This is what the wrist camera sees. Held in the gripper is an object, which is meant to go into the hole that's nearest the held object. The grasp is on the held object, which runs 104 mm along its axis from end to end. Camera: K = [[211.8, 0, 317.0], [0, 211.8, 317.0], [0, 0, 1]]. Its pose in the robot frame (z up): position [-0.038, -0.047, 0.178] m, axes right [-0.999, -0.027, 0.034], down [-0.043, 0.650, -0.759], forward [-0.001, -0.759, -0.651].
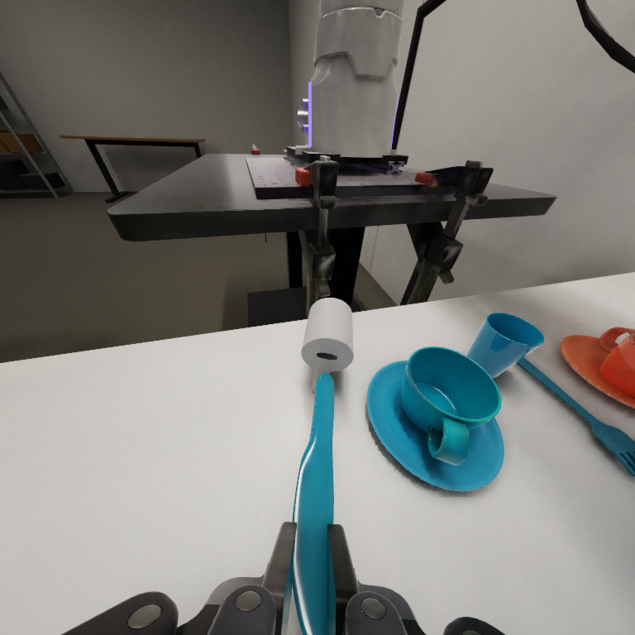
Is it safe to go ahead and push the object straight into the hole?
No. Tilt the object's back end 5° further from the camera, pivoting on its leading end. Move the object 5.4 mm nearer to the camera. Then guide it straight in.
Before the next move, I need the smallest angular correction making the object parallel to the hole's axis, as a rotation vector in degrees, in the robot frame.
[-5, 0, -1]
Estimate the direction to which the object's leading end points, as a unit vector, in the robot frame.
[-0.06, -0.99, -0.08]
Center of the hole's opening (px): (327, 356)
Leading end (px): (325, 373)
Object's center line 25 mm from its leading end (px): (323, 407)
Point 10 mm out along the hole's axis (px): (326, 368)
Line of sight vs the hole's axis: 51°
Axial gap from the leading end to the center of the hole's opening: 10.5 mm
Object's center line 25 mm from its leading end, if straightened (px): (322, 409)
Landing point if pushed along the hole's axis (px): (326, 361)
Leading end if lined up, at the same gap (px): (325, 368)
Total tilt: 5°
